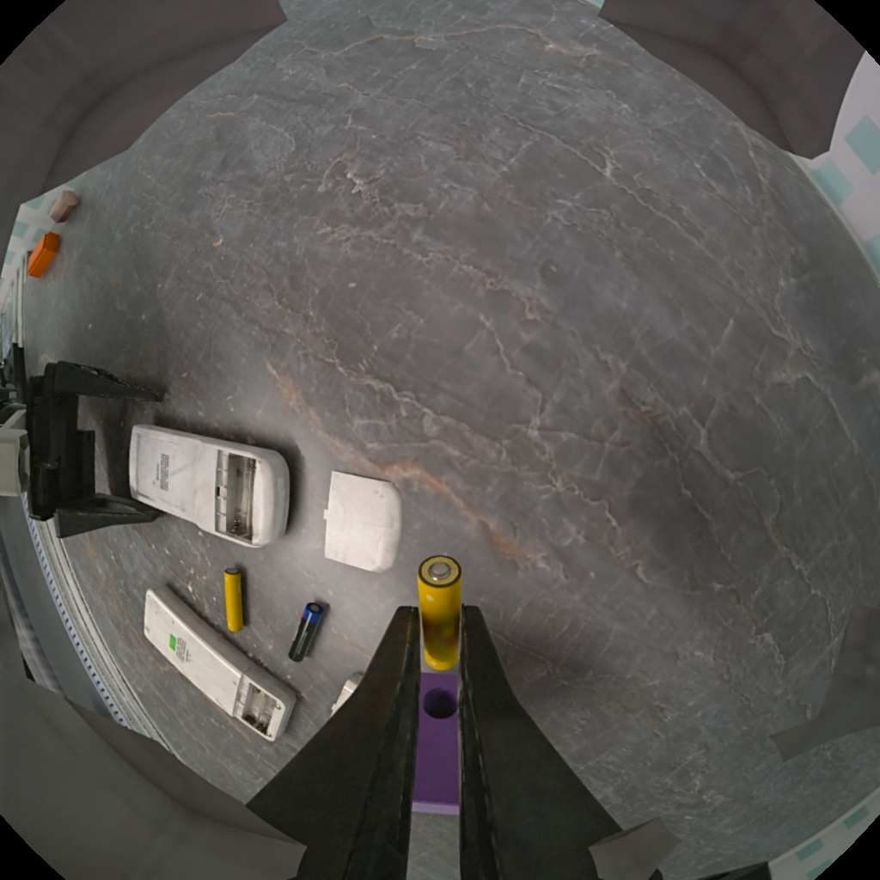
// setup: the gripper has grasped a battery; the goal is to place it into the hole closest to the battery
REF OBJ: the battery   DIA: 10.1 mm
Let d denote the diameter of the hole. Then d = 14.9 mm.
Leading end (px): [441, 657]
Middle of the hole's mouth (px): [440, 702]
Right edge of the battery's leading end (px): [458, 657]
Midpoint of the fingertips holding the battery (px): [441, 626]
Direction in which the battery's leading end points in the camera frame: [0.01, 0.86, 0.51]
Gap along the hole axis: 50.0 mm
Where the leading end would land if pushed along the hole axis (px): [440, 713]
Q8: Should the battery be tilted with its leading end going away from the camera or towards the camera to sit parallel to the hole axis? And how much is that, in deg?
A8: Towards, 1 deg
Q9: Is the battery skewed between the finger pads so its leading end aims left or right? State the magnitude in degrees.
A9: 0 deg
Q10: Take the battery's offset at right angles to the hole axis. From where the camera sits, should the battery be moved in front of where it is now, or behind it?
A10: behind
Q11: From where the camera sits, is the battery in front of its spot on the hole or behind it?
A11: in front
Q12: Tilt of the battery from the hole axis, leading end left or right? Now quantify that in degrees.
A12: Right, 1 deg
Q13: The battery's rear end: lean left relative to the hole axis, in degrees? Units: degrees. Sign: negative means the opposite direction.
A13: 1
